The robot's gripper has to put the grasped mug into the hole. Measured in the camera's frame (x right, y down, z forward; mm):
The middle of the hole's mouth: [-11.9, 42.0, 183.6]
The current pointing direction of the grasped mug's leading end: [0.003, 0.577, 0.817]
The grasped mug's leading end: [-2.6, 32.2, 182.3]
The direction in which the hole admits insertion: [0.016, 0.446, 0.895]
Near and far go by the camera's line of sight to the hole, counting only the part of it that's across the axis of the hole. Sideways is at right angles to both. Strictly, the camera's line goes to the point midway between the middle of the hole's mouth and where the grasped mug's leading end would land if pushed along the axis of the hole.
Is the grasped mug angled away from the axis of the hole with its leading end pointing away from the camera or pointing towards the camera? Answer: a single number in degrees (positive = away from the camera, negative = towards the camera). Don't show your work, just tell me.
-8.4

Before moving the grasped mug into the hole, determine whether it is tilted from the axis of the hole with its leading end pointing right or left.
left

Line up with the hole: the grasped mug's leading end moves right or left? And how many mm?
left, 10.9 mm

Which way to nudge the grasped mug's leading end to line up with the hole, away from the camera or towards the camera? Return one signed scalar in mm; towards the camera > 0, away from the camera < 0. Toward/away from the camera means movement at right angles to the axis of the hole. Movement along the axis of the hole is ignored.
6.1
